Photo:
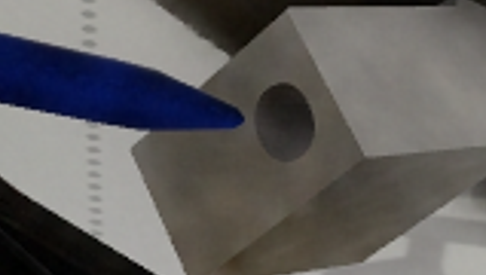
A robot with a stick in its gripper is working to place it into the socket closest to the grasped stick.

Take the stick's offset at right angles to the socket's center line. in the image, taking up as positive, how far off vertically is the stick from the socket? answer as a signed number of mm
+0.6 mm
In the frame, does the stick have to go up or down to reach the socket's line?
It has to go down in the frame.
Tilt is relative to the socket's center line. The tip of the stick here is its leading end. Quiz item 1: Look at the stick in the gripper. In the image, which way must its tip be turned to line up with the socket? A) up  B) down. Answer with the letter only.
A
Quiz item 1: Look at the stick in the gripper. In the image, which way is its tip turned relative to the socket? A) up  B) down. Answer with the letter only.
B
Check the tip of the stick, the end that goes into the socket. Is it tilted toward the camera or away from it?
Toward the camera
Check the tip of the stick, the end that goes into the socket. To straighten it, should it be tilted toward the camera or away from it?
Away from it
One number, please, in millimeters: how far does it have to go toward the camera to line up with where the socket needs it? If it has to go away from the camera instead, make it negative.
-1.7 mm
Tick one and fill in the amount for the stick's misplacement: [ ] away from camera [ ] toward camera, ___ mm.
Toward camera, 1.7 mm
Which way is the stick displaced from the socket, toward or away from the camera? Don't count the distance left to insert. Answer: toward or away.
toward
